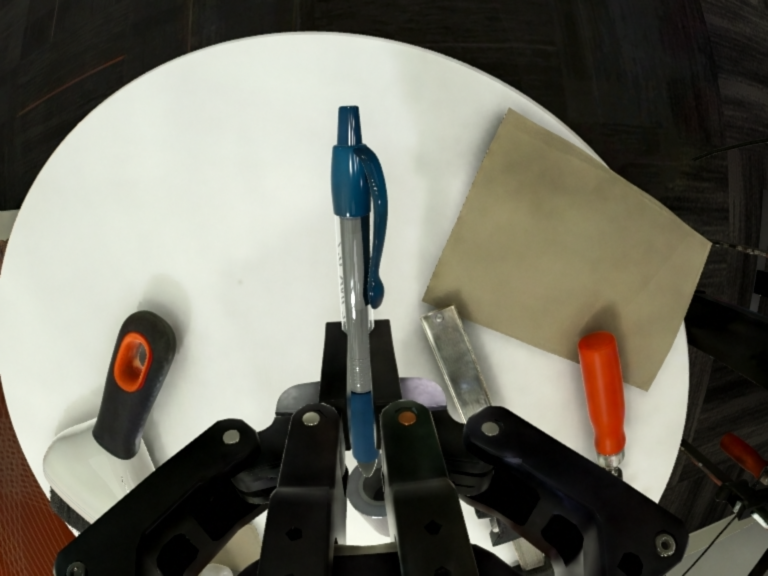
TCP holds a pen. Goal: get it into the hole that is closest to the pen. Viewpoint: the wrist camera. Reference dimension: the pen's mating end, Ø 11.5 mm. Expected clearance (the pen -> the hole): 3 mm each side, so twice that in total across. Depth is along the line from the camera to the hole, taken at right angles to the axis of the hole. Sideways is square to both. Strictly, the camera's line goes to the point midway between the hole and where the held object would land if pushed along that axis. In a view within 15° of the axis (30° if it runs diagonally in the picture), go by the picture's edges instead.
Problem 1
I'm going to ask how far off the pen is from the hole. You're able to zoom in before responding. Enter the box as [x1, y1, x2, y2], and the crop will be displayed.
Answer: [290, 420, 410, 540]
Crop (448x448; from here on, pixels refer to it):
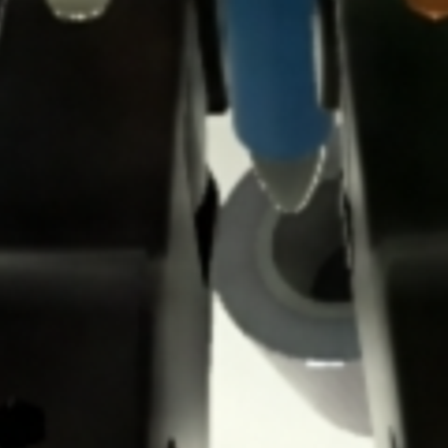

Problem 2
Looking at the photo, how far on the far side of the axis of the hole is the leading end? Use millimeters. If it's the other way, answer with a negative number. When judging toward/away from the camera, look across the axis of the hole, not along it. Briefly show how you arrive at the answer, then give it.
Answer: Leading end at (289, 199), hole at (340, 238)
Gap along the axis ≈ 8.1 mm
Pushed straight in, it lands at (307, 226)
Its miss has a component of 27.6 px further from the camera
Scale that way ≈ 7.09 px/mm
Offset = 27.6 / 7.09 = 3.9 mm
Final answer: 3.9

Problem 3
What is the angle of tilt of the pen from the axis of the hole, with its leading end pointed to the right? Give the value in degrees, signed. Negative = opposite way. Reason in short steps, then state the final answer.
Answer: Leading end at (289, 199)
20 mm back along its center line: (282, 96)
If it were straight, that would be at (240, 121)
The difference has a component of 50.0 px to the right
At about 9.23 px/mm, that's 50.0 / 9.23 = 5.4 mm
Its rear end leans asin(5.4 / 20) = 16° that way, so its leading end points to the left
Final answer: -16

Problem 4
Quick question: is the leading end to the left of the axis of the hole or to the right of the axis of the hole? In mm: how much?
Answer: left, 2.7 mm
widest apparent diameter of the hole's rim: 144 px
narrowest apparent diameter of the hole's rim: 123 px
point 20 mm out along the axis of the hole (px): (297, 168)
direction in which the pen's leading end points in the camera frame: [0.01, 0.89, 0.46]
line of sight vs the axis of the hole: 28°
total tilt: 16°
